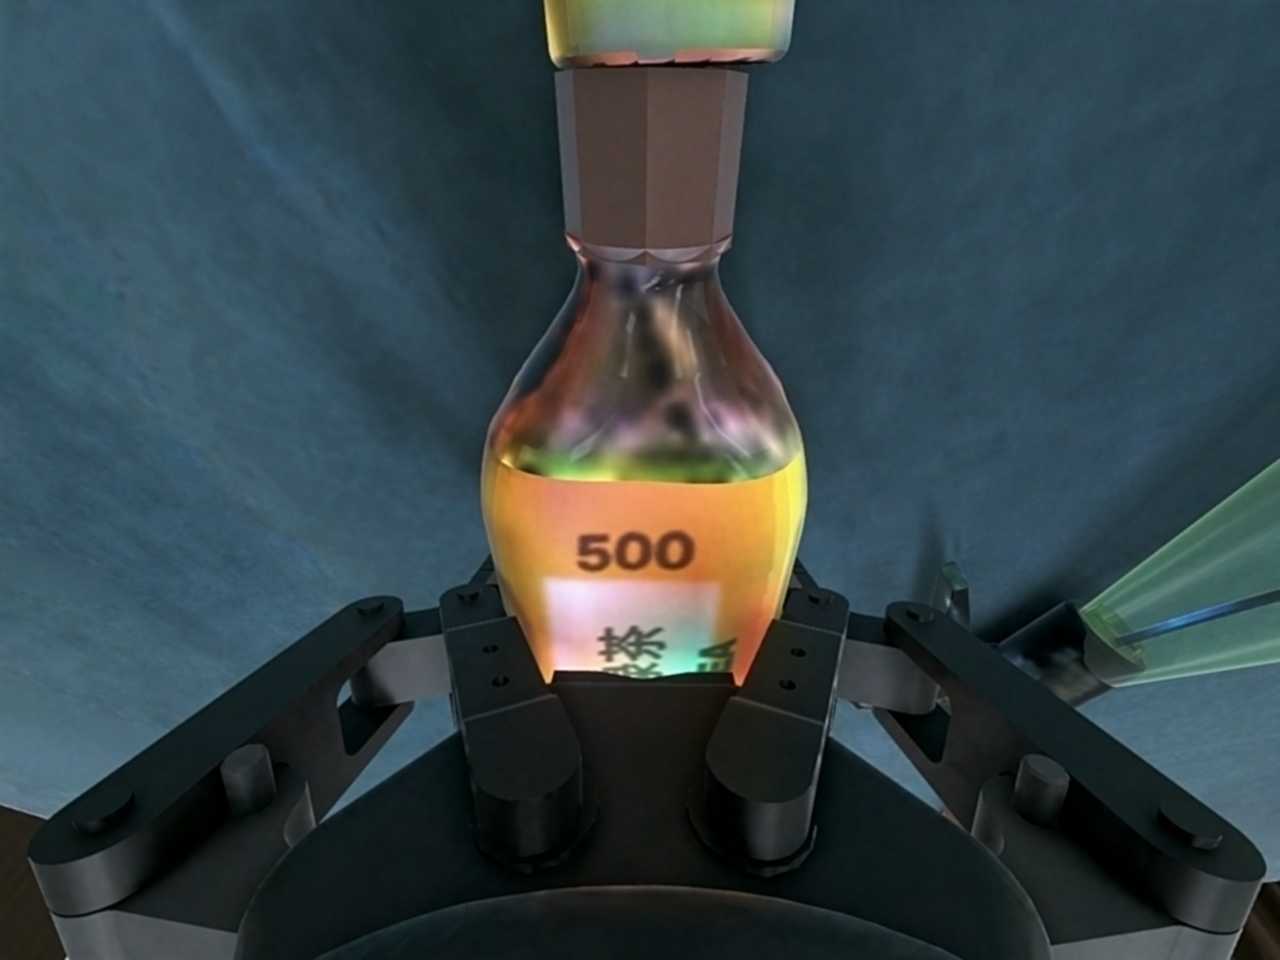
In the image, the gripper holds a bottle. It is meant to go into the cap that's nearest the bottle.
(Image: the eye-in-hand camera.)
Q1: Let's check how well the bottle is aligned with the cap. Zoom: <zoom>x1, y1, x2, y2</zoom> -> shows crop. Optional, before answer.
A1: <zoom>230, 0, 960, 730</zoom>
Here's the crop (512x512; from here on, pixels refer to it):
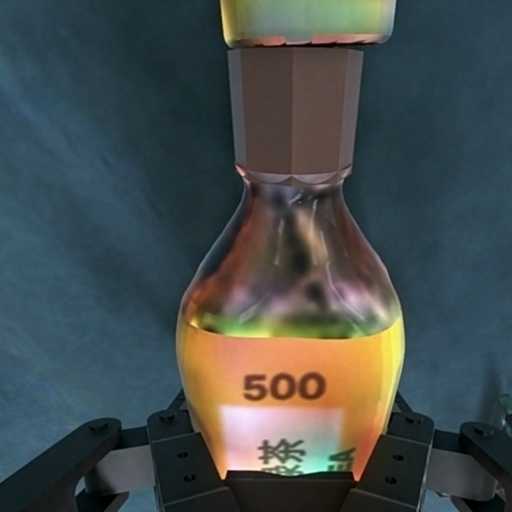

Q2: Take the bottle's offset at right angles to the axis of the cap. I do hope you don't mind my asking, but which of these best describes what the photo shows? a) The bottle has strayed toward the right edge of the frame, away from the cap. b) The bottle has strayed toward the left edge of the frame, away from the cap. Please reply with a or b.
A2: b

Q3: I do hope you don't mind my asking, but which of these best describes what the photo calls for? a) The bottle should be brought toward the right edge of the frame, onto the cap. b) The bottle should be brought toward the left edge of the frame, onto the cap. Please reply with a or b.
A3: a

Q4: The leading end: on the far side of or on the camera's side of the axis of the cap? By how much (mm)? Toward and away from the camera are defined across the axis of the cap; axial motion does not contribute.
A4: Hard to tell from this view: probably between 15.0 mm to the camera's side and 7.0 mm to the far side. I'd look again from closer, or from another side.

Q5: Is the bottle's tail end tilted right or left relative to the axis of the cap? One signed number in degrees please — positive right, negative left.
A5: -2

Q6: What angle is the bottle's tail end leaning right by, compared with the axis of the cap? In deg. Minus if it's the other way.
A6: -2

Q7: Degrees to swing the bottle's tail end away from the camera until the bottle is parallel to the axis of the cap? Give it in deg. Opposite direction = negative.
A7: 1
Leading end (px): [295, 51]
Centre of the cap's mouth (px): [307, 46]
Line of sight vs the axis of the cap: 88°
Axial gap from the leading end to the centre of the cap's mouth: 0.7 mm
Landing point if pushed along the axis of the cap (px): [295, 46]
